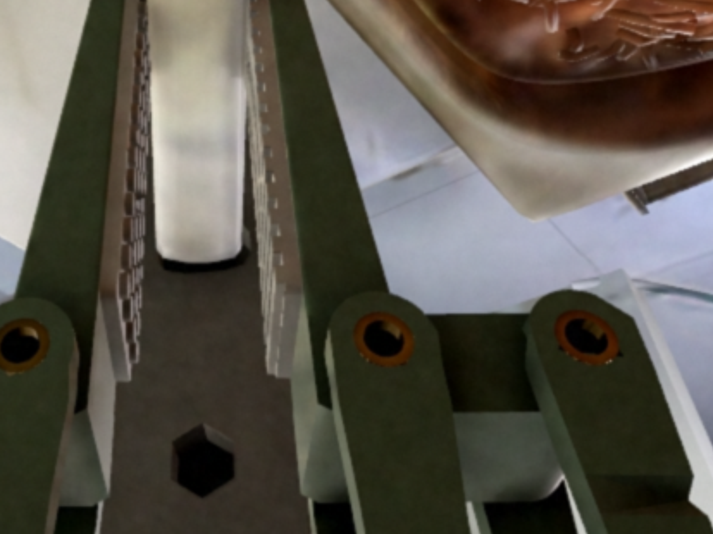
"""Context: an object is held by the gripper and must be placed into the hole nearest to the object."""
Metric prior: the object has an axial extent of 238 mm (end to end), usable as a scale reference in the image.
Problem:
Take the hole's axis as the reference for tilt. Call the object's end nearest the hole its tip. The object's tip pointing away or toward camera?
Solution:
away

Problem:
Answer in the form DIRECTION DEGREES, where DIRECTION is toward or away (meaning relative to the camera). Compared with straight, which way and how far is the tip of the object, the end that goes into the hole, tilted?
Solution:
away 6

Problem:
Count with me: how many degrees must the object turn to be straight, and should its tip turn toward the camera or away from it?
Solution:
6 degrees, toward the camera.

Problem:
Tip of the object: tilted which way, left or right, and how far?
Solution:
6° to the left

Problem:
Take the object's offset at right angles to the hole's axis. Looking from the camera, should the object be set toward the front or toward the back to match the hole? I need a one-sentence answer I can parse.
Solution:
It should be set toward the back.

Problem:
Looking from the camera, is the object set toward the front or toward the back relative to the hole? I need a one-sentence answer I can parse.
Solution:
It is set toward the front.

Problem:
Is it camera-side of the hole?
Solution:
Yes.
